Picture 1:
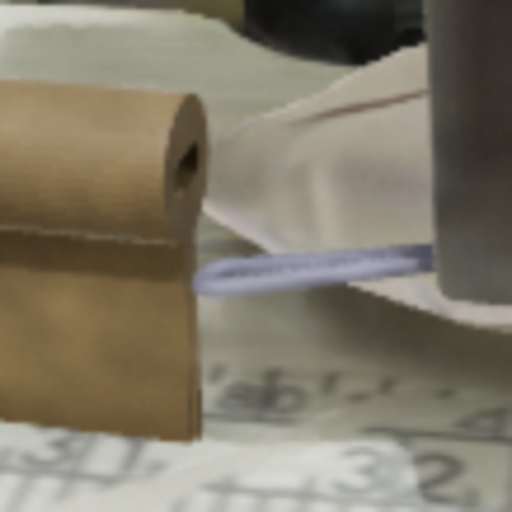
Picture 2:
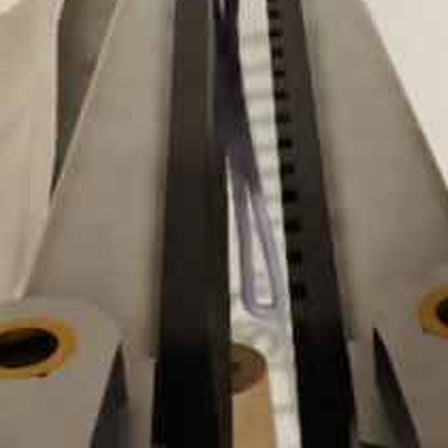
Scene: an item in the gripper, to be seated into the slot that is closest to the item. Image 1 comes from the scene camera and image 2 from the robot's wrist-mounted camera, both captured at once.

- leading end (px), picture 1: [193, 280]
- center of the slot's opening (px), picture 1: [187, 169]
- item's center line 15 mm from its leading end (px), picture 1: [387, 264]
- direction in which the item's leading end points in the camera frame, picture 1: [-0.95, 0.08, 0.30]
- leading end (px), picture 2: [267, 317]
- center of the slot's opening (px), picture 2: [212, 369]
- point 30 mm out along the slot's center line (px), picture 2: [175, 103]
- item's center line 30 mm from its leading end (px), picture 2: [235, 80]
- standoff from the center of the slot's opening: 2.1 mm
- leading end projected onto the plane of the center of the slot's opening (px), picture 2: [269, 334]
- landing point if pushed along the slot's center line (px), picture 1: [166, 277]

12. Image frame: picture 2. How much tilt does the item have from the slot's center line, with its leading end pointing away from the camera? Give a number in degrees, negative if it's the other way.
11

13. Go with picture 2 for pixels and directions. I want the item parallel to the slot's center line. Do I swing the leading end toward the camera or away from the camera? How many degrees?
toward, 11°

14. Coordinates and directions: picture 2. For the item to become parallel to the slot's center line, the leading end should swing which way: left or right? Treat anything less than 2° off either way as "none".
none

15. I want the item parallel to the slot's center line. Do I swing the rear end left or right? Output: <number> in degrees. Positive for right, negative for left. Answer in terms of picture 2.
1

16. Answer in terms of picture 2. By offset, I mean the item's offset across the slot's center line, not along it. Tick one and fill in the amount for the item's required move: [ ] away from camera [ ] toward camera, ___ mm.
Toward camera, 5.8 mm

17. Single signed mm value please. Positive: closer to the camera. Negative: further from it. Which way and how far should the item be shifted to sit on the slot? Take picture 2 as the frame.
5.8

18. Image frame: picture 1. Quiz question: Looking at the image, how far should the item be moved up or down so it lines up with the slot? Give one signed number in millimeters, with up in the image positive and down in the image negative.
+8.3 mm
